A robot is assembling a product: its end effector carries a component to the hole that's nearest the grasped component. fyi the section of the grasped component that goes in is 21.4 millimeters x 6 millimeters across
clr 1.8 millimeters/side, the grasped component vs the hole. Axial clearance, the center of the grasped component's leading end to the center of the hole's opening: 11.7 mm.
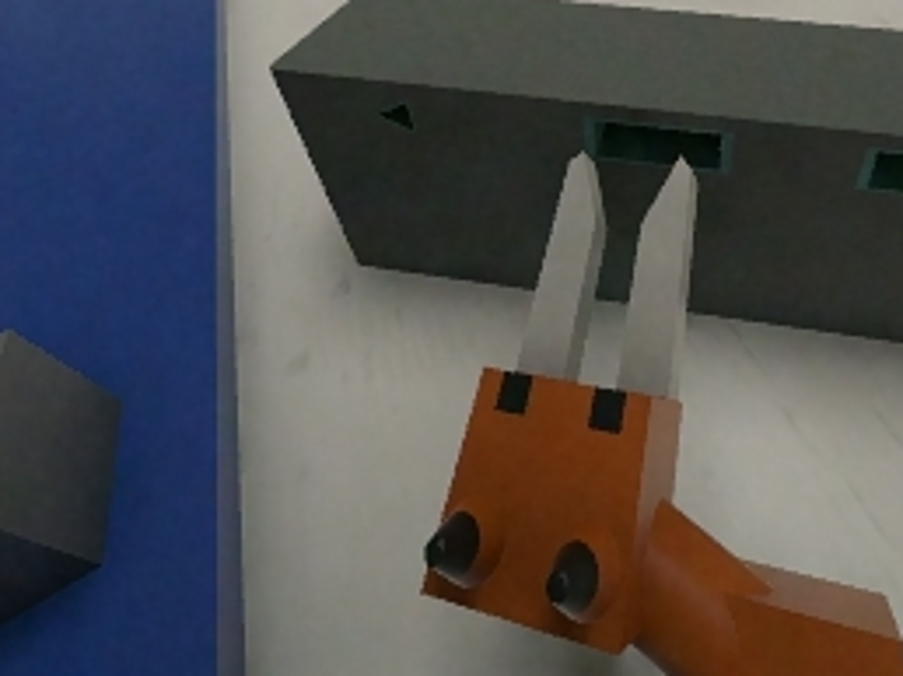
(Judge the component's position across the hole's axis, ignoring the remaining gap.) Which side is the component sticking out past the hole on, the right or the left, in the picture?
left

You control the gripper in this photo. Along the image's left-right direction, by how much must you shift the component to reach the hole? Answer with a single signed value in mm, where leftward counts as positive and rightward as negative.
-3.3 mm

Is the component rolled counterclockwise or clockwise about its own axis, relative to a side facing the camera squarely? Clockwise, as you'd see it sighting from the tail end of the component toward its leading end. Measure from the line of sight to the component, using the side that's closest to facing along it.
counterclockwise

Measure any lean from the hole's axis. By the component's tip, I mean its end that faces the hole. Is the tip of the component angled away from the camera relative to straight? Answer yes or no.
no

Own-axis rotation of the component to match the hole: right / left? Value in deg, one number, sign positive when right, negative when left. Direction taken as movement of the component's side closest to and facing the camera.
11

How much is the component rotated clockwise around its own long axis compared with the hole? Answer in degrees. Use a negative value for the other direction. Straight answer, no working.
-11

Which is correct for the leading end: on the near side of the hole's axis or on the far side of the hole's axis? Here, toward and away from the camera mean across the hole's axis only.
near side

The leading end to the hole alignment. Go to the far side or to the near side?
far side
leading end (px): [635, 160]
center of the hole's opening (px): [657, 145]
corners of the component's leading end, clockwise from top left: [575, 150], [689, 157], [696, 170], [587, 163]
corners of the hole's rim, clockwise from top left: [593, 120], [723, 134], [719, 170], [595, 156]
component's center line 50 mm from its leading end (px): [563, 569]
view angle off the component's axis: 71°
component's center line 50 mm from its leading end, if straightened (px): [543, 565]
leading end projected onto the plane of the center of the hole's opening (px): [646, 114]
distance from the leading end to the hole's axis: 8.3 mm
